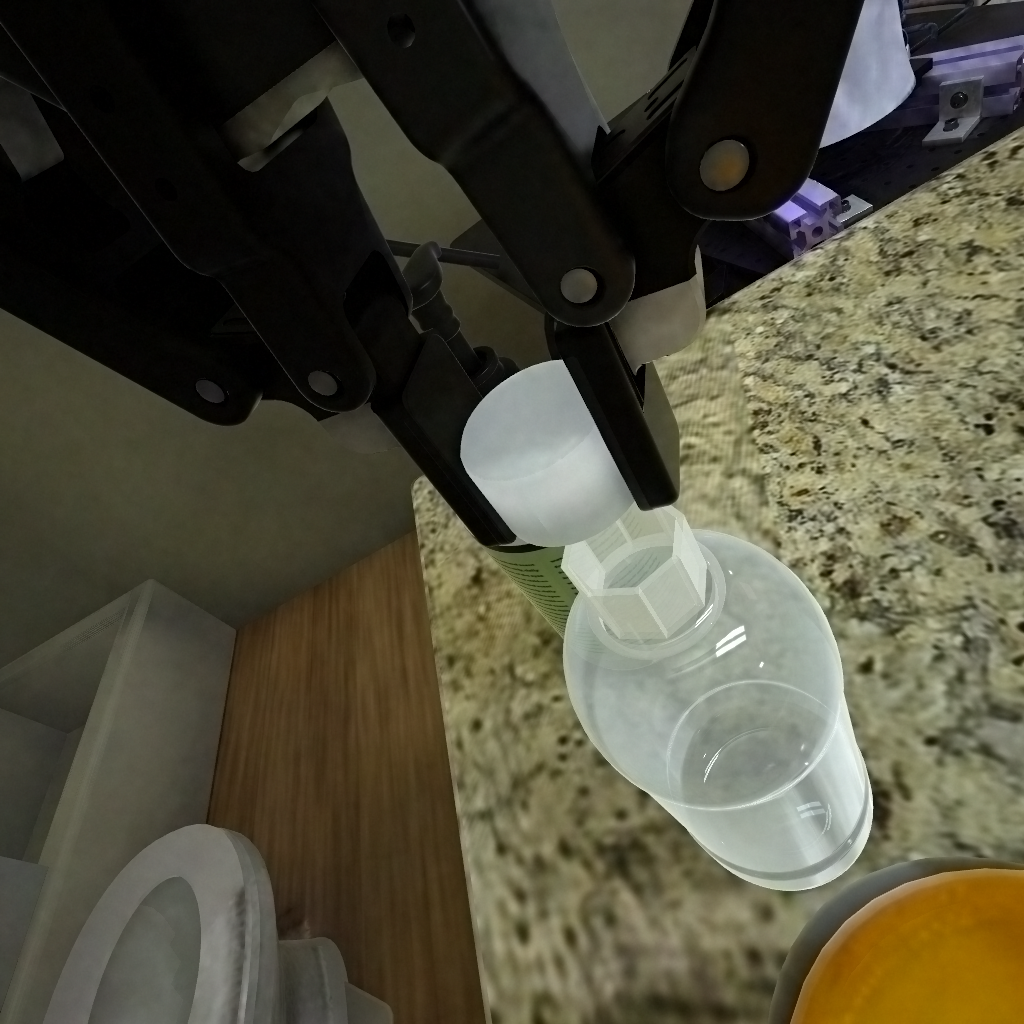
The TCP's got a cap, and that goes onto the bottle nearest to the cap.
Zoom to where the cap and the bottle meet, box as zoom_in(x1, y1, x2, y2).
zoom_in(450, 360, 750, 660)
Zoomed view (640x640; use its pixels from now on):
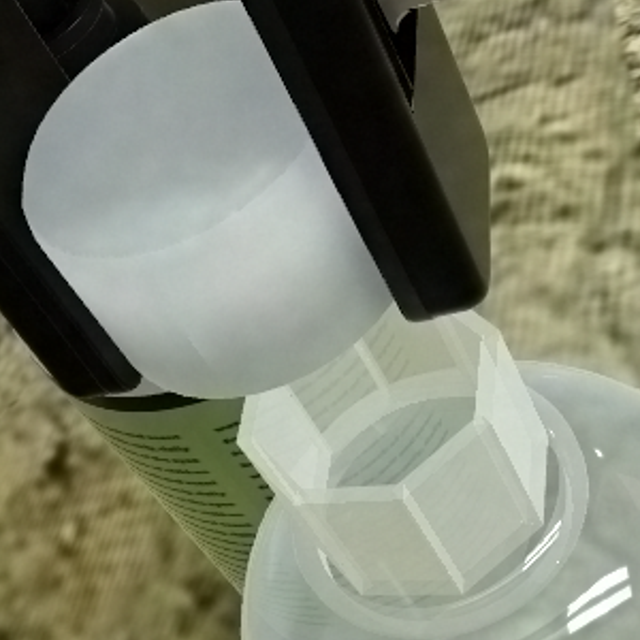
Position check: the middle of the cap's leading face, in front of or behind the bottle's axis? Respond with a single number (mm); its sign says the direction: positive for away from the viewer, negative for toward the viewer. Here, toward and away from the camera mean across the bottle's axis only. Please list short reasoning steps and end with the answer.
Bottom at (261, 263), bottle at (364, 388)
Gap along the axis ≈ 6.5 mm
Pushed straight on, it lands at (289, 307)
Its miss has a component of 107.4 px away from the viewer
Scale that way ≈ 8.34 px/mm
Offset = 107.4 / 8.34 = 12.9 mm
Answer: 12.9
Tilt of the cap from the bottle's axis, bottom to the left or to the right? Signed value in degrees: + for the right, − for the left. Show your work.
Bottom at (261, 263)
10 mm back along its center line: (213, 188)
If it were straight, that would be at (213, 188)
The difference has a component of 0.9 px to the left
At about 12.11 px/mm, that's 0.9 / 12.11 = 0.1 mm
Its back end leans asin(0.1 / 10) = 1° that way, so its bottom points to the right
Answer: 1
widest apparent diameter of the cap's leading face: 331 px
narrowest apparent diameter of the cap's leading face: 222 px
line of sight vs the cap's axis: 48°
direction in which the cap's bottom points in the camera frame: [0.47, 0.59, 0.66]
